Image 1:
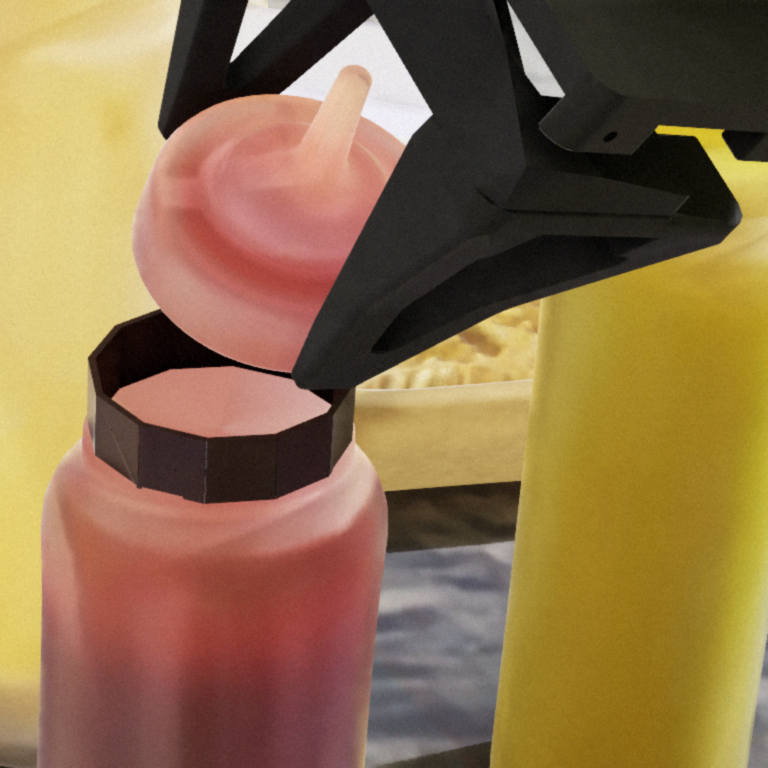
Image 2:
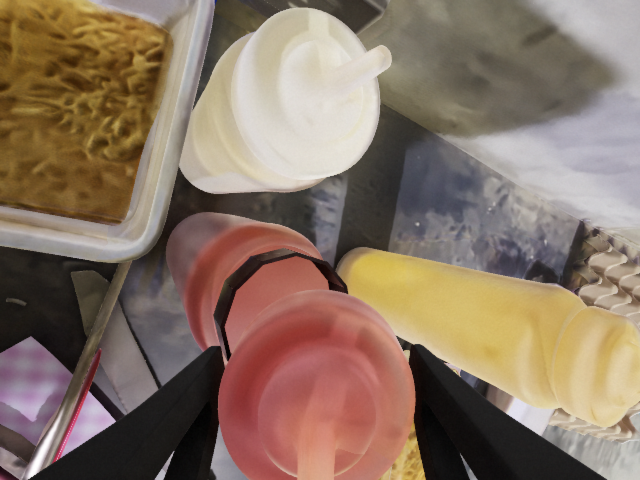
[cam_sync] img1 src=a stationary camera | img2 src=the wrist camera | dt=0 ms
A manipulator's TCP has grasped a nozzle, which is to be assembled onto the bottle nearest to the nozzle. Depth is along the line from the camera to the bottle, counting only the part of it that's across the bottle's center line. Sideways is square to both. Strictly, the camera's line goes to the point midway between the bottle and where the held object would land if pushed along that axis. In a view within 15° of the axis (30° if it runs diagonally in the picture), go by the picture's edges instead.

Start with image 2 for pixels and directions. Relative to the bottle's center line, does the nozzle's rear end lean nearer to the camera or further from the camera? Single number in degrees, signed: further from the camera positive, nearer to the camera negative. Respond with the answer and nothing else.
-19
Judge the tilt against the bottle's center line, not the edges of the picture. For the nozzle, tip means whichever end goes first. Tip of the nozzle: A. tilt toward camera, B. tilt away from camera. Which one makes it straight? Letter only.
A
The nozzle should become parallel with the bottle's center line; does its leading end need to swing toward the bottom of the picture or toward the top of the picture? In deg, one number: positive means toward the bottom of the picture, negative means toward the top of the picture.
18
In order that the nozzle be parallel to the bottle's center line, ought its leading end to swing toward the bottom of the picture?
yes
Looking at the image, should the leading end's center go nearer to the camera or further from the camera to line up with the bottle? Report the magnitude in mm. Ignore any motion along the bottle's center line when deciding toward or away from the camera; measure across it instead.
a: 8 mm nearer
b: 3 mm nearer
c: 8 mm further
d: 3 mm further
a
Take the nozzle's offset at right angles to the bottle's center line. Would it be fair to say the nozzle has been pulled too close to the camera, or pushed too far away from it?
pushed
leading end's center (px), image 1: [280, 257]
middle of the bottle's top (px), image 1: [220, 368]
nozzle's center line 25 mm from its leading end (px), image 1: [315, 175]
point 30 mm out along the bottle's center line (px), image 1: [227, 228]
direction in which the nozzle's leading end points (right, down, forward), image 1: [-0.28, 0.55, 0.79]
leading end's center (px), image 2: [316, 378]
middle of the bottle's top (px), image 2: [292, 321]
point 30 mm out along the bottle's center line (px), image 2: [331, 354]
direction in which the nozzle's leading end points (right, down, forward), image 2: [0.00, -0.10, 0.99]
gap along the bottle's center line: 21 mm
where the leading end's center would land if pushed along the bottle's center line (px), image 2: [291, 351]
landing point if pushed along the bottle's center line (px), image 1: [274, 356]
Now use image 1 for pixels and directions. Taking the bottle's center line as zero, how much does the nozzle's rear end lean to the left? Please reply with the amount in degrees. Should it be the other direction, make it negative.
-12
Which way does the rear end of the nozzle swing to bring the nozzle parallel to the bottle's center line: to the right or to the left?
left
